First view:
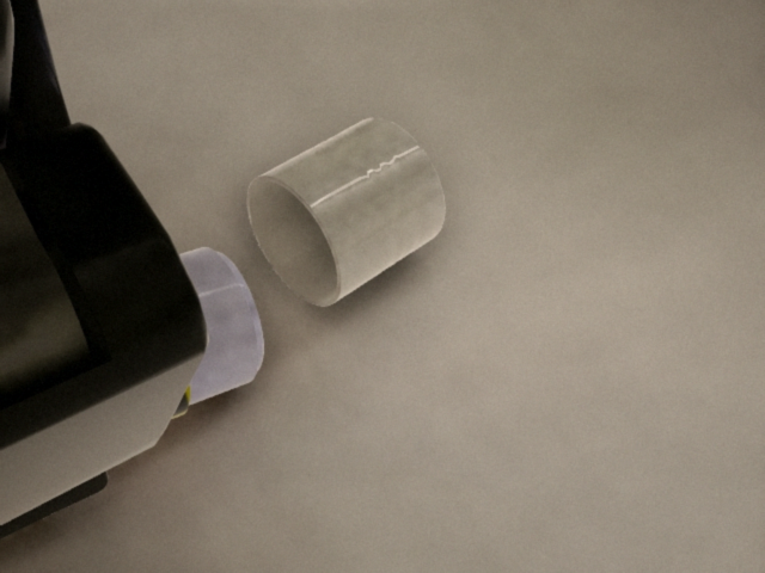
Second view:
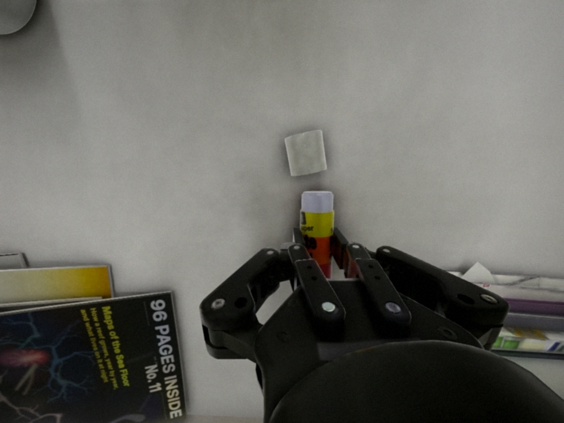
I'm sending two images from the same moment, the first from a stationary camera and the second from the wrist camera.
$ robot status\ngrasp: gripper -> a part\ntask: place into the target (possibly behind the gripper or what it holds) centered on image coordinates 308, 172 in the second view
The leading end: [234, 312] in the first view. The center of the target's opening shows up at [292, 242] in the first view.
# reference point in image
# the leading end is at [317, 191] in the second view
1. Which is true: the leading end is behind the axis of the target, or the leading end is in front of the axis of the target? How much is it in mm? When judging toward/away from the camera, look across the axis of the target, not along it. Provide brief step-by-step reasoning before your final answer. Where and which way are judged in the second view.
The second view: leading end at [317, 191], target at [308, 172]
The first view: leading end at [234, 312], target at [292, 242]
Let g be the gap along the axis, d the offset away from the second view's camera, and s the offset to the right in the second view
s ≈ 4.6 mm
In the second view it looks 17.8 mm out along the axis: 1.0 g - 0.1 d = 17.8
In the first view it looks 5.7 mm across the axis (down is positive): 0.7 d + 0.72 s = 5.7
Solving: g = 18.1 mm, d = 3.4 mm
Answer: Behind, 3.4 mm

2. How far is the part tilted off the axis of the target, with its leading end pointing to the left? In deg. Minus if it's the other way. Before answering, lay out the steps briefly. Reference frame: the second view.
Leading end at [317, 191]
50 mm back along its center line: [316, 246]
If it were straight, that would be at [325, 243]
The difference has a component of 9.3 px to the left
At about 1.1 px/mm, that's 9.3 / 1.1 = 8.5 mm
Its tail end leans asin(8.5 / 50) = 10° that way, so its leading end points to the right
Answer: -10

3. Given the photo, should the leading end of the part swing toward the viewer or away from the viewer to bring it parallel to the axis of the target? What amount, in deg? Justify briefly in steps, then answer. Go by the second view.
Leading end at [317, 191]
50 mm back along its center line: [316, 246]
If it were straight, that would be at [325, 243]
The difference has a component of 3.4 px toward the viewer
At about 0.53 px/mm, that's 3.4 / 0.53 = 6.4 mm
Its tail end leans asin(6.4 / 50) = 7° that way, so its leading end points away from the viewer
Answer: Toward, 7 degrees

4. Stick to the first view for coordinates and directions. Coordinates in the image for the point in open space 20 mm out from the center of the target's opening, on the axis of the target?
[209, 291]

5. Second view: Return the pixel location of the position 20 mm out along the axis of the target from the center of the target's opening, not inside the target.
[312, 195]

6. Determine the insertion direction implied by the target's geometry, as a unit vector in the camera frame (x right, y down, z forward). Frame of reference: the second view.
[-0.20, -0.94, -0.28]

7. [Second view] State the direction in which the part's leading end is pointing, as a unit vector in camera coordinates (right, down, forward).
[-0.01, -0.98, -0.18]

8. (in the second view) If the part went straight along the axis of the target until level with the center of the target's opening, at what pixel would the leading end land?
[314, 170]

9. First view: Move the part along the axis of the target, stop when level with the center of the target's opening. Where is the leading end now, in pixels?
[308, 266]

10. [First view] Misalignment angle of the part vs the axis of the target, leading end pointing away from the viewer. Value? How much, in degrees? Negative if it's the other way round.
-1

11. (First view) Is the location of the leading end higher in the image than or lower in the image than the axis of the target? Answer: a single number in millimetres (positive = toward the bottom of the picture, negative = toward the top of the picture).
5.7

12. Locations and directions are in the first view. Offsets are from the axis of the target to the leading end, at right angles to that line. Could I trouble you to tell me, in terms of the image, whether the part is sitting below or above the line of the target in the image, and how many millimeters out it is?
Below, 5.7 mm
